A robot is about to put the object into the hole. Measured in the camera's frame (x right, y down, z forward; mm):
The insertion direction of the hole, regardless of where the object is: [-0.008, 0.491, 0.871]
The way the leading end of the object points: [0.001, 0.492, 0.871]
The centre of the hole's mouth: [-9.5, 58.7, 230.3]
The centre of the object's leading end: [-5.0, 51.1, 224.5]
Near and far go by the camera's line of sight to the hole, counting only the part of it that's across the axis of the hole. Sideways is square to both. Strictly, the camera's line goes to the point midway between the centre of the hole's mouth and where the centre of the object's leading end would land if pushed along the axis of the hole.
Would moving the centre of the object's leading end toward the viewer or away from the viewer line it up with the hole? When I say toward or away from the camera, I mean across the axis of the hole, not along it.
toward
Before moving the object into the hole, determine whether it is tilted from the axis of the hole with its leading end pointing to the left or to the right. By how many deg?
right, 0.6°
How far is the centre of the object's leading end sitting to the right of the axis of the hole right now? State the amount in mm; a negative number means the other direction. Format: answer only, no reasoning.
4.7
